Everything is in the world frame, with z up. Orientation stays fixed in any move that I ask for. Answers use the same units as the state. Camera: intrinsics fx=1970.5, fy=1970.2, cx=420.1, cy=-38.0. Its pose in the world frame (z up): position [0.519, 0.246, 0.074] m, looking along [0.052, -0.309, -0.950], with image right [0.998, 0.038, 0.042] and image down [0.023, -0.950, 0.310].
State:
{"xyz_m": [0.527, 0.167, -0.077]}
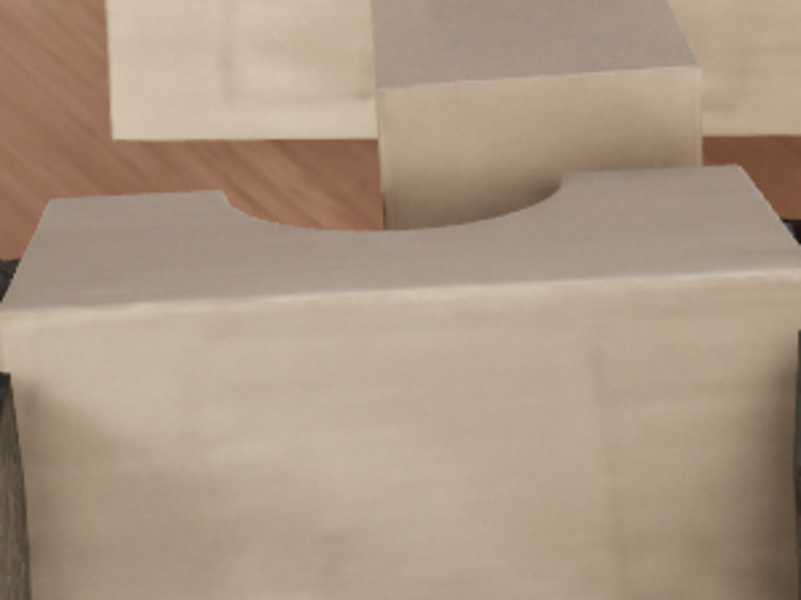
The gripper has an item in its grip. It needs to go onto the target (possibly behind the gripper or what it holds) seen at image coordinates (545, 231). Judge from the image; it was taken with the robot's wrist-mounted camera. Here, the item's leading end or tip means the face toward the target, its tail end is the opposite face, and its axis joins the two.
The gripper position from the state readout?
[0.527, 0.167, -0.077]
